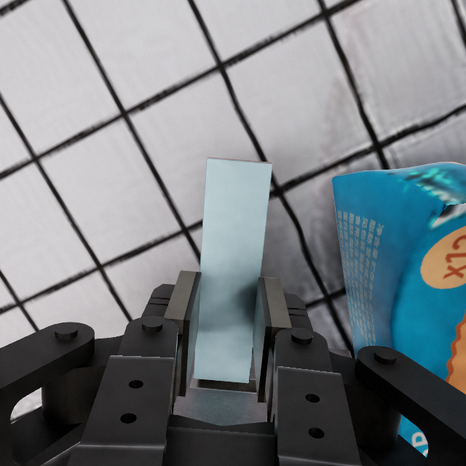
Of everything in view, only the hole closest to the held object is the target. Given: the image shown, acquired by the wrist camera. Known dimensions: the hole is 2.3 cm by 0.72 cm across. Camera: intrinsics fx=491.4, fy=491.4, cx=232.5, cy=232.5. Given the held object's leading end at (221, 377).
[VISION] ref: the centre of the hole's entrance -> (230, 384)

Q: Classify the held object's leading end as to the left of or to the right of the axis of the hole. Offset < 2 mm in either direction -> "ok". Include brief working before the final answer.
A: Leading end at (221, 377), hole at (230, 384)
Gap along the axis ≈ 2.1 mm
Pushed straight in, it lands at (221, 382)
Its miss has a component of 9.8 px to the left
Scale that way ≈ 2.89 px/mm
Offset = 9.8 / 2.89 = 3.4 mm
=> Left

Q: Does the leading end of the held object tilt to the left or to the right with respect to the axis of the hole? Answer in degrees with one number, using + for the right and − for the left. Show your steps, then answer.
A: Leading end at (221, 377)
50 mm back along its center line: (232, 243)
If it were straight, that would be at (230, 240)
The difference has a component of 2.5 px to the right
At about 3.21 px/mm, that's 2.5 / 3.21 = 0.8 mm
Its back end leans asin(0.8 / 50) = 1° that way, so its leading end points to the left
=> -1

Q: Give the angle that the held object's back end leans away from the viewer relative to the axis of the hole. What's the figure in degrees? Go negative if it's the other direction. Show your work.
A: If it were straight, the held object would be seen about 56° from end-on
It's seen about 53° from end-on
Its back end leans 56 - 53 = 3° toward the viewer, so its leading end points away from the viewer
=> -3

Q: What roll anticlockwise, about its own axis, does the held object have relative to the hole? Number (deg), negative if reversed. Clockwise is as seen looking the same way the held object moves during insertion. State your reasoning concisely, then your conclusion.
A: Across its leading end, its midline runs from (193, 375) to (249, 380)
Matched to the hole, that would run from (193, 374) to (249, 380)
So it's rolled about 1° anticlockwise
=> 1

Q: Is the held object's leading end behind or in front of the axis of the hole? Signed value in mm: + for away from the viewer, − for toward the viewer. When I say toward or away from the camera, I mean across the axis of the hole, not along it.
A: 0.2
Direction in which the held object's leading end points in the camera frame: [-0.08, 0.93, 0.35]
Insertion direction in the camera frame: [-0.06, 0.95, 0.30]
